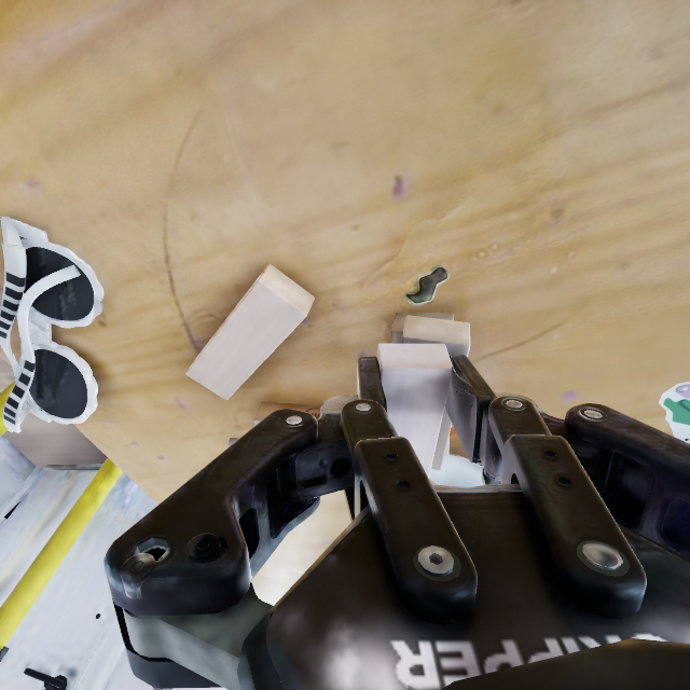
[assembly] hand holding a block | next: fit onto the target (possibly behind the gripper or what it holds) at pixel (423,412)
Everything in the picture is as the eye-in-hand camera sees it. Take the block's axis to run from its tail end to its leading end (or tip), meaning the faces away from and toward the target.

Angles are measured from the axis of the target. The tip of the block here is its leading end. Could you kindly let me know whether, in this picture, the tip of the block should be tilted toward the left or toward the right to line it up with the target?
The tip should be tilted toward the right.
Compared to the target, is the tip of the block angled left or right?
Left.
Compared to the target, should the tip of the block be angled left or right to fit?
Right.
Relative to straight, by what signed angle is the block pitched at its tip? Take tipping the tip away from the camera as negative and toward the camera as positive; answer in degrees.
-2°
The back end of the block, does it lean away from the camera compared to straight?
No
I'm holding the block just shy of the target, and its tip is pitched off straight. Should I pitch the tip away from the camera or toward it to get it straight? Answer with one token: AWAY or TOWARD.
TOWARD
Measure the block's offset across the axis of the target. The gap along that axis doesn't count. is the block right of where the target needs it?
no
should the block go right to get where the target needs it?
yes
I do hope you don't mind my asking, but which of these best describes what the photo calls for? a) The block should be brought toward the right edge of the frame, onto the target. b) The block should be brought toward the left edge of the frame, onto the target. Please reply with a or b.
a
